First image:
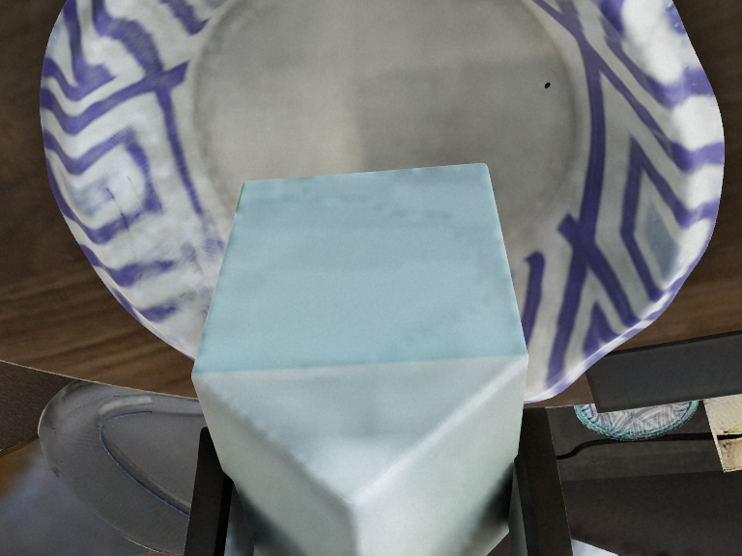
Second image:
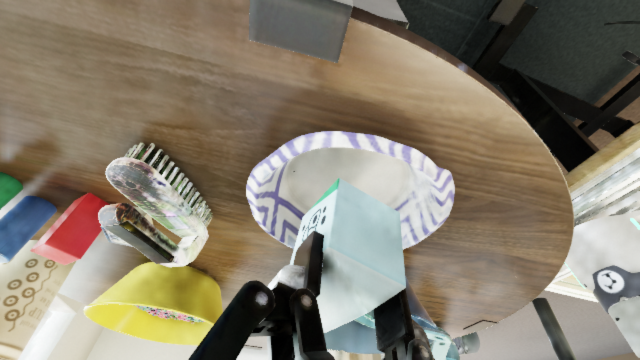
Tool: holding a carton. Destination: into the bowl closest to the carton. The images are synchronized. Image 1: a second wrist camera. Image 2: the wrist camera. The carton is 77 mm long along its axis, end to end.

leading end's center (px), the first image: (374, 264)
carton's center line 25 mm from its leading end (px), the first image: (373, 344)
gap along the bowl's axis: 5.1 mm

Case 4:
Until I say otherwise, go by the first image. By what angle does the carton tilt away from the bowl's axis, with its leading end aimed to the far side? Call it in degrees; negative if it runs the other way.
1

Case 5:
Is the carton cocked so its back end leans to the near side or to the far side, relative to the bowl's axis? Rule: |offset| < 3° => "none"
none
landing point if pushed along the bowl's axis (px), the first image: (377, 250)

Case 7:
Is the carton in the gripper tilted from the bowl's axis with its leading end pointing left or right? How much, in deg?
6° left

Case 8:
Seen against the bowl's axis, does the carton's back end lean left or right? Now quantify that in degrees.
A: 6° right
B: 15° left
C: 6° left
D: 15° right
A
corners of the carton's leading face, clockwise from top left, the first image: (243, 176), (487, 160), (483, 337), (284, 347)

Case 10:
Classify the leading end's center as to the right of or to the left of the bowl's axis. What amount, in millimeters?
3.9 mm right
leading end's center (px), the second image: (348, 213)
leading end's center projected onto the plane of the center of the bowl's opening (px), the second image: (348, 208)

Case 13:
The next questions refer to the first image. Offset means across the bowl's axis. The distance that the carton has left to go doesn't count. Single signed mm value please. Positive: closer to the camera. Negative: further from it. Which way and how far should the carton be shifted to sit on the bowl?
5.4

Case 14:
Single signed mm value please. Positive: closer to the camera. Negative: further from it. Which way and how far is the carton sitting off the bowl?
-5.4
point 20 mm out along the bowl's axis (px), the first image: (351, 287)

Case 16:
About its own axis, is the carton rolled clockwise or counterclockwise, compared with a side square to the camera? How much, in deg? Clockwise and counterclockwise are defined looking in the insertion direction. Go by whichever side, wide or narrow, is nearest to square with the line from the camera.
5° counterclockwise
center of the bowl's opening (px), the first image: (364, 229)
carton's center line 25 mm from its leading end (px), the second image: (345, 243)
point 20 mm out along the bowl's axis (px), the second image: (347, 236)
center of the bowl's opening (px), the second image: (347, 213)

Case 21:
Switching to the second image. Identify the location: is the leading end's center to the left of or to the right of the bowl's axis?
right

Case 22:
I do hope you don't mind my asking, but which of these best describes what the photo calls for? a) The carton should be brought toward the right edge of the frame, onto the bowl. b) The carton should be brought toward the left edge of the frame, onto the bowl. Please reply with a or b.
b
